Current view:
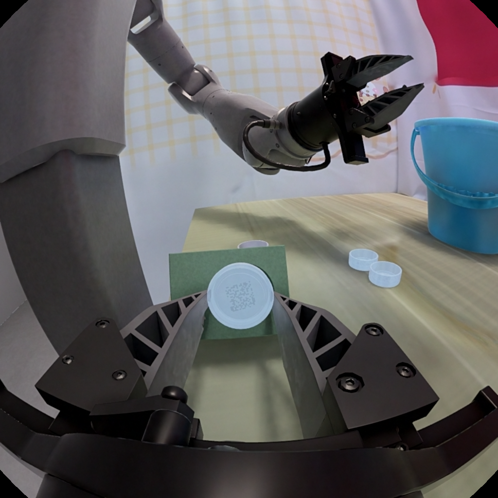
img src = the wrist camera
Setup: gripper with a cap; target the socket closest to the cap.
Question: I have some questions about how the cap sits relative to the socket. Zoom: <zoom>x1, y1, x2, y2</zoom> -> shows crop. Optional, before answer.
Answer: <zoom>170, 220, 310, 360</zoom>
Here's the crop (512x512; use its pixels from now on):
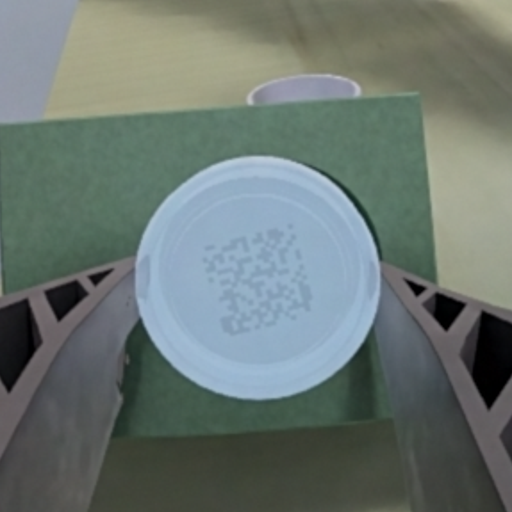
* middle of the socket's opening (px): [271, 269]
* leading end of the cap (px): [259, 268]
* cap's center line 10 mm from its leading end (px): [257, 282]
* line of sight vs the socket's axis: 1.1°
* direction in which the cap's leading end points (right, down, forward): [-0.01, 0.02, 1.00]
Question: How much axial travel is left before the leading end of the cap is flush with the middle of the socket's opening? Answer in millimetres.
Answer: Unclear from nearly end-on: probably 0 to 12 mm. A side view would help.
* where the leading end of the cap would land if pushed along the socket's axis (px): [259, 268]
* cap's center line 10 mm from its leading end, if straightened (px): [258, 270]
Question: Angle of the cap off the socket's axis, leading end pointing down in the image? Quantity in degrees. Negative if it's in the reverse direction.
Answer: -9.0
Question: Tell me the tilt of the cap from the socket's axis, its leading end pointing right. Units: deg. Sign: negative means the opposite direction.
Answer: 0.7
